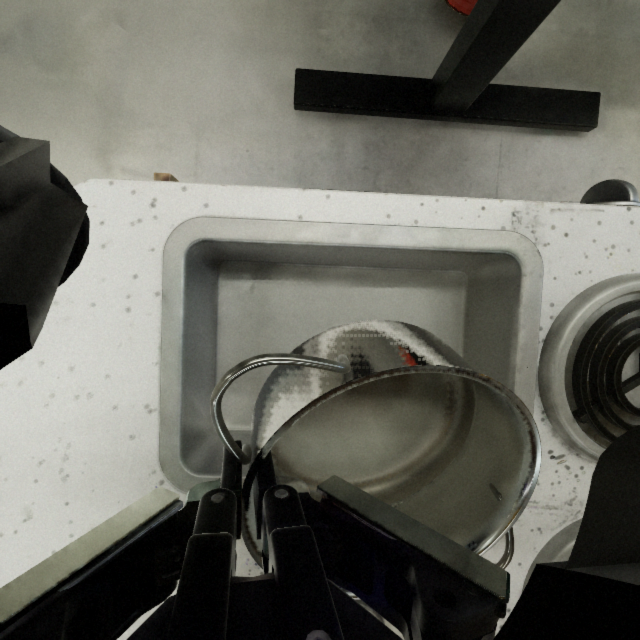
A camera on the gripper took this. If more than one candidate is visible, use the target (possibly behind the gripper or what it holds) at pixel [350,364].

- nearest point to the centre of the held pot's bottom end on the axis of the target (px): (361, 380)
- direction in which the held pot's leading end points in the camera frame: [-0.17, -0.41, 0.90]
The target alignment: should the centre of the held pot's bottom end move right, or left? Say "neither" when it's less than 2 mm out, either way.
neither
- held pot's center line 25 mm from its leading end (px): (372, 441)
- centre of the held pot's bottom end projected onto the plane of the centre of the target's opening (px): (349, 388)
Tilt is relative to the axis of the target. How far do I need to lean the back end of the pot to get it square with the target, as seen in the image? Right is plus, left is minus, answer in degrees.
-8°
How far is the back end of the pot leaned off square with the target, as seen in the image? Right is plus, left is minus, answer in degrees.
8°
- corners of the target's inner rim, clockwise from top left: (184, 238), (522, 253), (507, 482), (179, 474)
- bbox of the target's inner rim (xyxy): [179, 238, 522, 482]
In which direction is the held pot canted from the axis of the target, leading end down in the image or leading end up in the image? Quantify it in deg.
21 deg up
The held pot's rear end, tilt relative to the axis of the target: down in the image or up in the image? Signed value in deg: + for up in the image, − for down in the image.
-21
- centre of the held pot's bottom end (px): (359, 410)
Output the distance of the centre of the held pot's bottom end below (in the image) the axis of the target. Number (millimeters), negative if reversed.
+16.9
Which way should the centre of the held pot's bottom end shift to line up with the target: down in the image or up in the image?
up
